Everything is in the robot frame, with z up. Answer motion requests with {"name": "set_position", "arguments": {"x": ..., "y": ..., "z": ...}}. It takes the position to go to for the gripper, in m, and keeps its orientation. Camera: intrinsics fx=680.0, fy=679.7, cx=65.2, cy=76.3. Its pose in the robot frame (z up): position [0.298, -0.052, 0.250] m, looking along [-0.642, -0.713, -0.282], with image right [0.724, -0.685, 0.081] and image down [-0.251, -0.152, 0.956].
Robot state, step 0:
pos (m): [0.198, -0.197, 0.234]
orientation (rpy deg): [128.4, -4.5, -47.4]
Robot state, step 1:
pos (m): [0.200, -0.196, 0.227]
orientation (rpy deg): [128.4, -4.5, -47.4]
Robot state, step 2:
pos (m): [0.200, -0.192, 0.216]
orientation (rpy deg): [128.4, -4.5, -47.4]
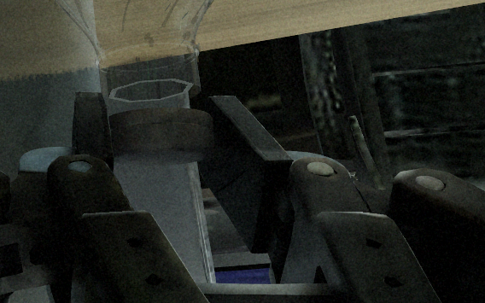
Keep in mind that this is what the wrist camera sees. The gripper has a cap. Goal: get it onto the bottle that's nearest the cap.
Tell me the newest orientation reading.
[128.4, -4.5, -47.4]
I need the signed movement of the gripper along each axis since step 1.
[0.000, 0.004, -0.011]
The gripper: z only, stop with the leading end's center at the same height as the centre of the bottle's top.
{"name": "set_position", "arguments": {"x": 0.200, "y": -0.192, "z": 0.209}}
